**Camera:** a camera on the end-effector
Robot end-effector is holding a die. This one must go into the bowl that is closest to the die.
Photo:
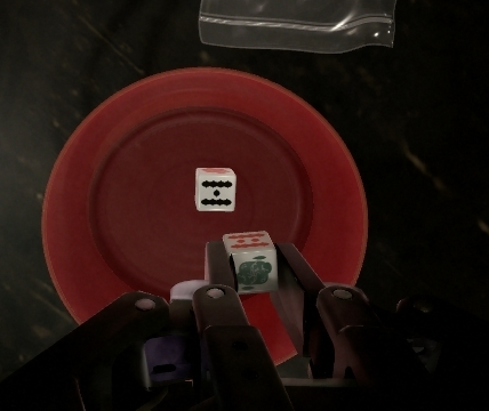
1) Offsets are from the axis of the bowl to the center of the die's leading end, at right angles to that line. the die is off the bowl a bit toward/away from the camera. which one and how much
away, 8.4 mm
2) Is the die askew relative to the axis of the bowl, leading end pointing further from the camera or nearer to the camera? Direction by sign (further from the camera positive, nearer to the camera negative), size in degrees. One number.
-5
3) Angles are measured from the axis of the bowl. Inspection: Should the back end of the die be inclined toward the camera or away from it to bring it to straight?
The back end should be inclined 5° toward the camera.
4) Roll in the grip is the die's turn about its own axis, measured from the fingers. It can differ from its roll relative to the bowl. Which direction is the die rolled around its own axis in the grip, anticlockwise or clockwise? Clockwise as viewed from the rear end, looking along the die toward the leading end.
anticlockwise
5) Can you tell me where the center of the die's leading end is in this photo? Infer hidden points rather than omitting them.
x=246, y=252
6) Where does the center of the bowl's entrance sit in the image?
x=203, y=237
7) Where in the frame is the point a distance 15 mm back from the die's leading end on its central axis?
x=253, y=270
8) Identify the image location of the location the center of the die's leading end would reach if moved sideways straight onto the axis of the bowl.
x=203, y=241
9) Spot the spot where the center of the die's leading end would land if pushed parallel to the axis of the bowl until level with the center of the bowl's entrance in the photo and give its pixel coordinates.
x=244, y=248
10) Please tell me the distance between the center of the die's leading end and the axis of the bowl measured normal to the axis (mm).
15.7 mm
